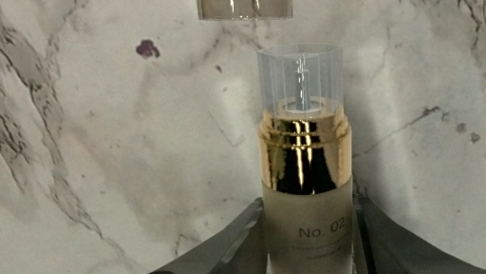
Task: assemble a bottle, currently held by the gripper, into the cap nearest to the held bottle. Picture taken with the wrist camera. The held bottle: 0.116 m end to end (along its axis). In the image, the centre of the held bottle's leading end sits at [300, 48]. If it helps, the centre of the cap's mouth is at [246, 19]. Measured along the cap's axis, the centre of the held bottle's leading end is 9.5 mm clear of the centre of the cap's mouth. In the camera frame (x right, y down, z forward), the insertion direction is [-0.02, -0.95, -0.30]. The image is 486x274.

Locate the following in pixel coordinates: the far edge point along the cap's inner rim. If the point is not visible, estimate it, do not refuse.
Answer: [249, 20]

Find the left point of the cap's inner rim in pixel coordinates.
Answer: [202, 20]

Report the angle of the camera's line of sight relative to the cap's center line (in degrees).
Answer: 89 deg

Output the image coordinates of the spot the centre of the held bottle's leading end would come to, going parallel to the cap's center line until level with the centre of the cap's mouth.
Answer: [299, 17]

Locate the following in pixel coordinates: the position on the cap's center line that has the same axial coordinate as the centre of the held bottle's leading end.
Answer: [248, 47]

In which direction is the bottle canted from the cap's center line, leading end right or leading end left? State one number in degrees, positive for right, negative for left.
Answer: -2

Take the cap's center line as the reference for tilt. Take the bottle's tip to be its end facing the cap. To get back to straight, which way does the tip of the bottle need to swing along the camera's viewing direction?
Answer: Away from the camera

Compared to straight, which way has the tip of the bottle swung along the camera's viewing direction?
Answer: Toward the camera

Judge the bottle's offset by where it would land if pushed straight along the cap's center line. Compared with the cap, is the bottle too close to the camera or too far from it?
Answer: Too close

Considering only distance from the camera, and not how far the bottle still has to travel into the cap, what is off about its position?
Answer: It is too close to the camera
